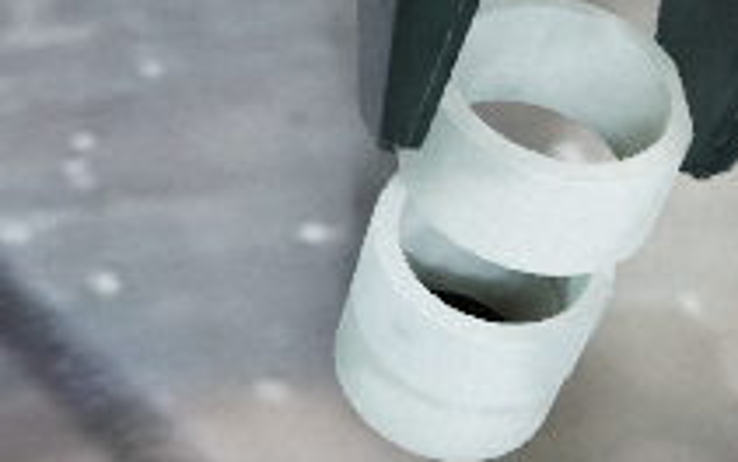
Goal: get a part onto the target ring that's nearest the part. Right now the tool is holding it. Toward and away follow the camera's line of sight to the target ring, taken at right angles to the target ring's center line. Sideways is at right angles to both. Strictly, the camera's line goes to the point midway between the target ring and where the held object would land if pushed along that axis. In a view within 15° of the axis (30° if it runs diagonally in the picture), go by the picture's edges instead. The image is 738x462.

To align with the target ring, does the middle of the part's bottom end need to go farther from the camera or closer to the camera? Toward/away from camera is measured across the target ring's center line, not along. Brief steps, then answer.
Lower end at (526, 175), target ring at (495, 241)
Gap along the axis ≈ 10.6 mm
Pushed straight on, it lands at (494, 255)
Its miss has a component of 13.9 px closer to the camera
Scale that way ≈ 8.97 px/mm
Offset = 13.9 / 8.97 = 1.5 mm
=> farther
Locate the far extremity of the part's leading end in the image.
(559, 95)
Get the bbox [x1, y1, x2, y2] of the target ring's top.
[373, 146, 616, 345]
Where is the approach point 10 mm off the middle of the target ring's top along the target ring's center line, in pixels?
(526, 165)
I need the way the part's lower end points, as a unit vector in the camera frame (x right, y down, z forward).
[-0.18, 0.71, 0.68]
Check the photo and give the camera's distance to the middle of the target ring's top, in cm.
14.8 cm
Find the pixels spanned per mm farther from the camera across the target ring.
8.9
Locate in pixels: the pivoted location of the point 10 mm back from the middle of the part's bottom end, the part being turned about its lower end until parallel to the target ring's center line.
(560, 91)
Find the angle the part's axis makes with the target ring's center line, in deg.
4
